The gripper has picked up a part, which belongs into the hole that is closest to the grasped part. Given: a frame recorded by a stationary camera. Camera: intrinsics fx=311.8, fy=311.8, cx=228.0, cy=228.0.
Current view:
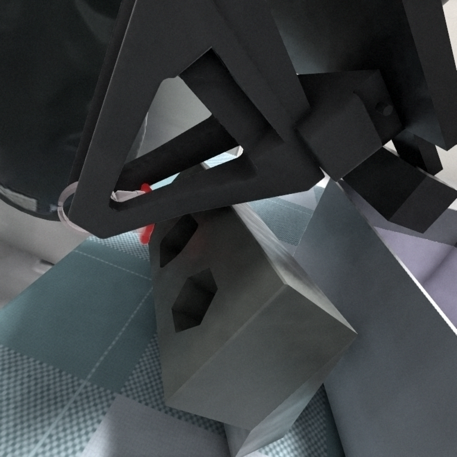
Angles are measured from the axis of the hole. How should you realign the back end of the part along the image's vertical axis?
Tilt it up
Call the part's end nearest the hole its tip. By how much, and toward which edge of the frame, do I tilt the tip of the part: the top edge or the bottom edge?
28.8° toward the bottom edge
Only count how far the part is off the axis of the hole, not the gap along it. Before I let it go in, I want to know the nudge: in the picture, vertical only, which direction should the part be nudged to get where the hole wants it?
Down
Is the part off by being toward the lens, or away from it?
Away from the lens, 7.4 mm.
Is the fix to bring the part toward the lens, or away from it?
Toward the lens, 7.4 mm.
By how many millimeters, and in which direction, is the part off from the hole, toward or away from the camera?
7.4 mm away from the camera
